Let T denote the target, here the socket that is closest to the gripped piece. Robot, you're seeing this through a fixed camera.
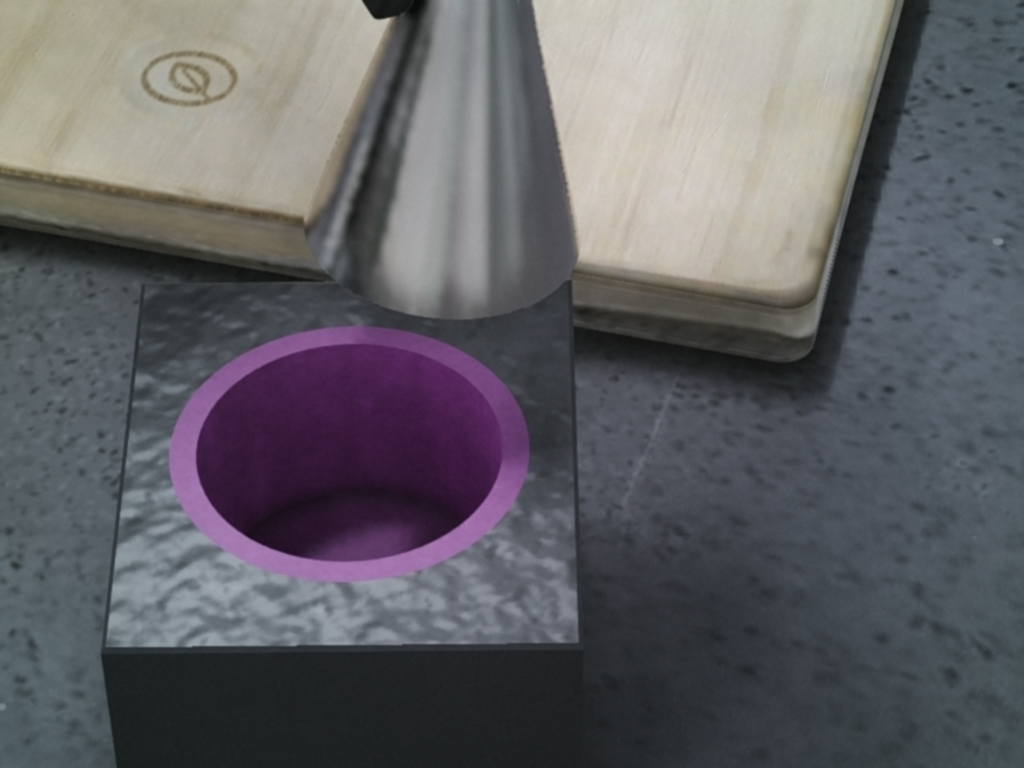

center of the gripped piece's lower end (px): (442, 232)
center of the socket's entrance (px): (349, 449)
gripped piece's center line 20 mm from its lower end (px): (452, 137)
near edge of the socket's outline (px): (352, 561)
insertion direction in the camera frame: [0.01, 0.72, 0.69]
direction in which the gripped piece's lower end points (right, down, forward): [-0.10, 0.76, 0.64]
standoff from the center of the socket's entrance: 25.2 mm
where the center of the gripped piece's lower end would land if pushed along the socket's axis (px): (445, 340)
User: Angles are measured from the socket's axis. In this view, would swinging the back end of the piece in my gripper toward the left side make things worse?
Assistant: No
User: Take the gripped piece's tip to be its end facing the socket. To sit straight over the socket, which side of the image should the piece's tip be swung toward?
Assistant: Right
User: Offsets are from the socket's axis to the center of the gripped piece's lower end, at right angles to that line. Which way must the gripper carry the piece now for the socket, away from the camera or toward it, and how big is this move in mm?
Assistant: Toward the camera, 25.7 mm.
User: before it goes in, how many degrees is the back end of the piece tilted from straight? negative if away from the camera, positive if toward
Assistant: -3°
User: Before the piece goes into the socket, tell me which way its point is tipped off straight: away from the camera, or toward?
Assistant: Toward
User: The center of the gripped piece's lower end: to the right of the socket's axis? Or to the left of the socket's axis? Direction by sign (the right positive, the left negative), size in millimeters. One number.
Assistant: +17.2
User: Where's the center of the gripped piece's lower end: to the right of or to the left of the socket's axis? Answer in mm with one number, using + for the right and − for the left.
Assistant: +17.2
